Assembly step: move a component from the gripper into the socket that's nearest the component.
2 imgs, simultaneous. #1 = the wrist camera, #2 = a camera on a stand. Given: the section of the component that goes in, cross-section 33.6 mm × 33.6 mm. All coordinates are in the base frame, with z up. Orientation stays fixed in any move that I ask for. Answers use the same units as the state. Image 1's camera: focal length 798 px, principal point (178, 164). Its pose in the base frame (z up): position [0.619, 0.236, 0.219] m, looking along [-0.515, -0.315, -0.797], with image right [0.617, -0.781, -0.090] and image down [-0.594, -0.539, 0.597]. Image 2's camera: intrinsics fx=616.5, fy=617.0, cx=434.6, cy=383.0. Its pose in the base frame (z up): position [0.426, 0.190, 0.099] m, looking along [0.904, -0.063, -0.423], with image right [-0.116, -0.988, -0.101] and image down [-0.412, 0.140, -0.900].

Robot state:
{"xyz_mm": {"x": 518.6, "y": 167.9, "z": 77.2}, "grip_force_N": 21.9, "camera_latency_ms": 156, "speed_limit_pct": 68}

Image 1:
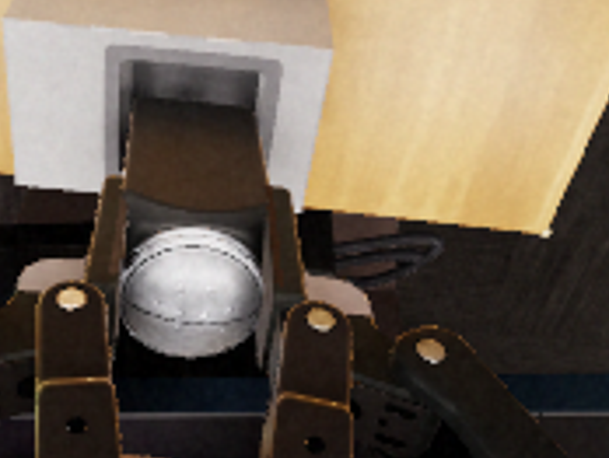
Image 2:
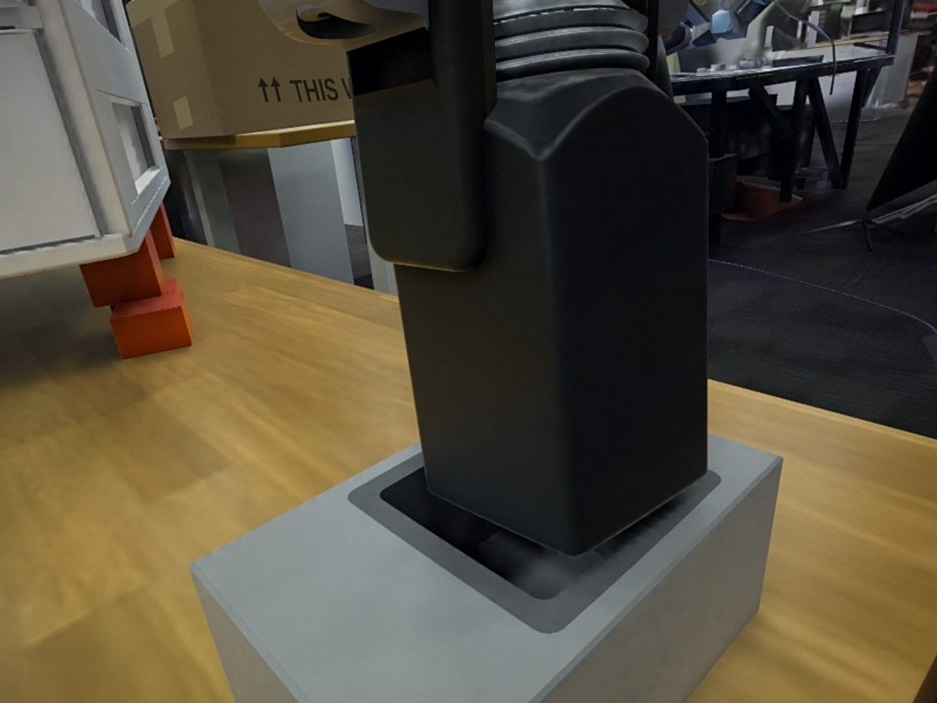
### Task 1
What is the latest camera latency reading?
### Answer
156 ms

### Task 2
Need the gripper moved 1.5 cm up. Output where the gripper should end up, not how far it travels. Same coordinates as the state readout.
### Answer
{"x": 518.6, "y": 167.9, "z": 92.2}

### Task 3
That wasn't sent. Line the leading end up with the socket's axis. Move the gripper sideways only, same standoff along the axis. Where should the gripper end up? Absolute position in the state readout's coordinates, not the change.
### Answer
{"x": 523.9, "y": 172.4, "z": 77.2}
